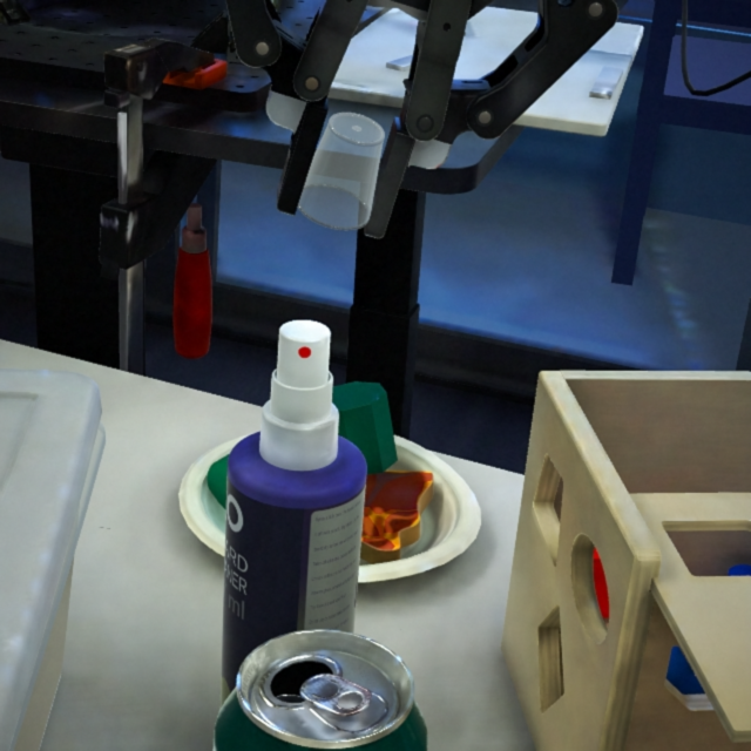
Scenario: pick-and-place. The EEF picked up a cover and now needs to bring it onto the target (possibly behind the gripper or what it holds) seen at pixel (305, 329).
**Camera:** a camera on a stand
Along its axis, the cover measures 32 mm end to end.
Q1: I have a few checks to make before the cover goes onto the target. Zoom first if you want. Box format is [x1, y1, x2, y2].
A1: [120, 80, 480, 440]
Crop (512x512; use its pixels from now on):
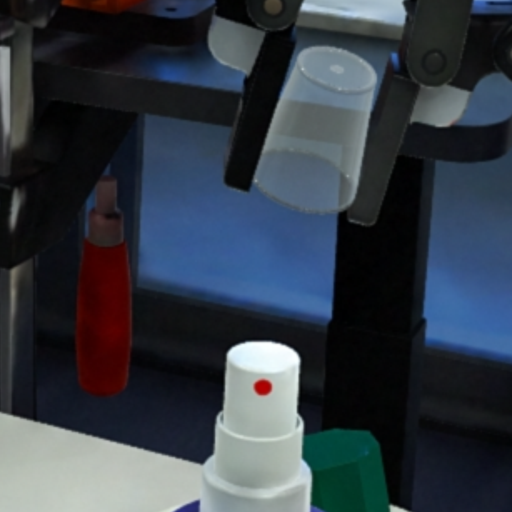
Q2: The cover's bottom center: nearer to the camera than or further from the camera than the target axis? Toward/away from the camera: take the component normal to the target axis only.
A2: further
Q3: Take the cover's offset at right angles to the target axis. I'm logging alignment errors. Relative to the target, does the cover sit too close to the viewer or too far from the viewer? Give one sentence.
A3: It sits too far from the viewer.
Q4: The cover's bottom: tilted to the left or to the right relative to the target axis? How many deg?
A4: left, 11.3 degrees
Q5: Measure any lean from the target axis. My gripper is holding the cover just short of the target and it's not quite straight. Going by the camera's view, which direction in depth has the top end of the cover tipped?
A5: Toward the camera
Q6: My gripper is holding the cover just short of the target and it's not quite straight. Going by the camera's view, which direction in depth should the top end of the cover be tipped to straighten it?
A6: Away from the camera
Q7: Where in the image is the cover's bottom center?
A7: [302, 181]
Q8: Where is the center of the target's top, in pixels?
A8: [263, 355]
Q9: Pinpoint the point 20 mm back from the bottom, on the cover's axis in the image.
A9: [324, 110]
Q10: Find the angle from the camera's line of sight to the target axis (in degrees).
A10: 65.5 degrees
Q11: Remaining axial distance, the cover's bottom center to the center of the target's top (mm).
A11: 43 mm
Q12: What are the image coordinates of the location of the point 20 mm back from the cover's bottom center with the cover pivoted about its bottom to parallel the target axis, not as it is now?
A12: [308, 100]
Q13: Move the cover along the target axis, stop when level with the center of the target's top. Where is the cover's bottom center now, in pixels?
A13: [292, 347]
